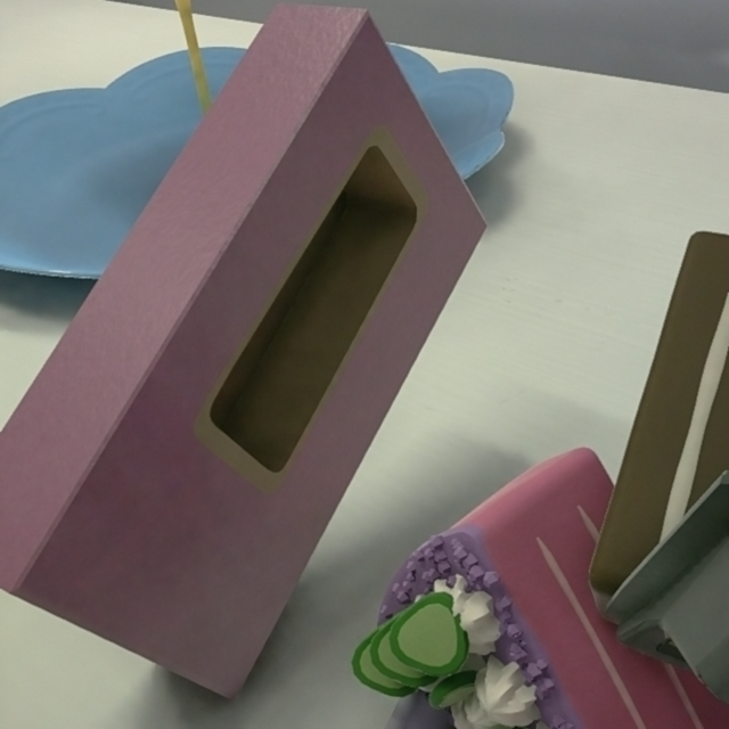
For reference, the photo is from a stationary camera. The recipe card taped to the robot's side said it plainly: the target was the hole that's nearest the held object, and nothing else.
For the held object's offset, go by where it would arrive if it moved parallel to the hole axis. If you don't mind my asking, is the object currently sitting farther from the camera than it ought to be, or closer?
farther
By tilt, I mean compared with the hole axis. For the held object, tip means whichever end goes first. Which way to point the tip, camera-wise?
Away from the camera.
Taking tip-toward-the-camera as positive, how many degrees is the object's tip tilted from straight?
10 degrees
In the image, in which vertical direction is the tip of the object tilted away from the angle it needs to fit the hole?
Down
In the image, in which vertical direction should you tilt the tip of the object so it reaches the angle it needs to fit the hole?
Up
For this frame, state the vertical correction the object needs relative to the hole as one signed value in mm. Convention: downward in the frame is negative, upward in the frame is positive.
+3.9 mm
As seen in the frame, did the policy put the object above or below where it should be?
Below
